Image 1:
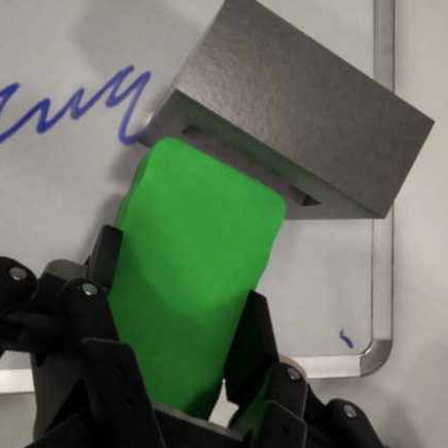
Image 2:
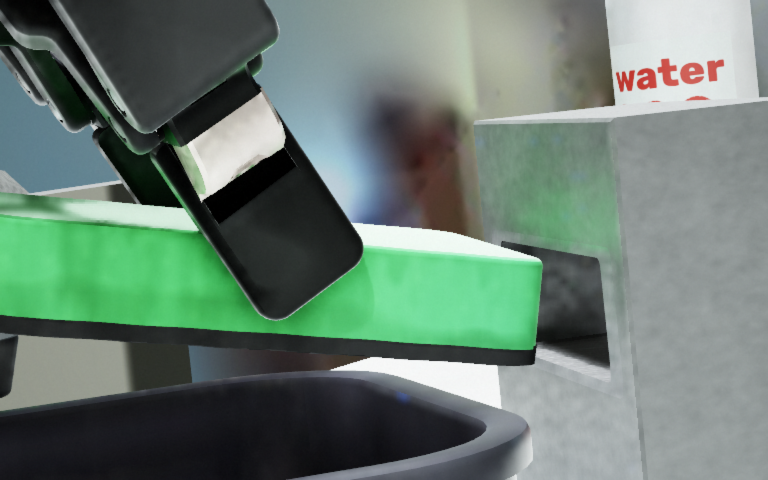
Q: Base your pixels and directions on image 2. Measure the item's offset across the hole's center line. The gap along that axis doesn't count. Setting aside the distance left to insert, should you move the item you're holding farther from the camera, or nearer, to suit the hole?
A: Nearer
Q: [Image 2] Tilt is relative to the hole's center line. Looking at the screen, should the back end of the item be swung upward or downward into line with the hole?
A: downward
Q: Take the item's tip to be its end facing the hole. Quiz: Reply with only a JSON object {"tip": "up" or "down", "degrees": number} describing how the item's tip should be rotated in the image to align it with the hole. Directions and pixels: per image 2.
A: {"tip": "up", "degrees": 11}
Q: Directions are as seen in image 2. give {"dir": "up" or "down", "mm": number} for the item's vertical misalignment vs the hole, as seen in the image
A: {"dir": "up", "mm": 4}
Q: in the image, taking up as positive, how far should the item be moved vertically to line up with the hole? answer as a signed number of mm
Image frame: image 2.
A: -4 mm
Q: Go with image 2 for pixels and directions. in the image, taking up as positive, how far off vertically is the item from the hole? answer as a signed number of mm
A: +4 mm
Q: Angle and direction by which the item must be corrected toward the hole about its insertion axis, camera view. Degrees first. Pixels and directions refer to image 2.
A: 3° counterclockwise
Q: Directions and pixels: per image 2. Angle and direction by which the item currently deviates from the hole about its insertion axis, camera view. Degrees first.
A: 3° clockwise
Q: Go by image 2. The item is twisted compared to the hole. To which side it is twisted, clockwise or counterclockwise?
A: Clockwise
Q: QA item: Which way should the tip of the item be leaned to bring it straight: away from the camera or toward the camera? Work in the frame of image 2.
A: The tip should be leaned 6° toward the camera.
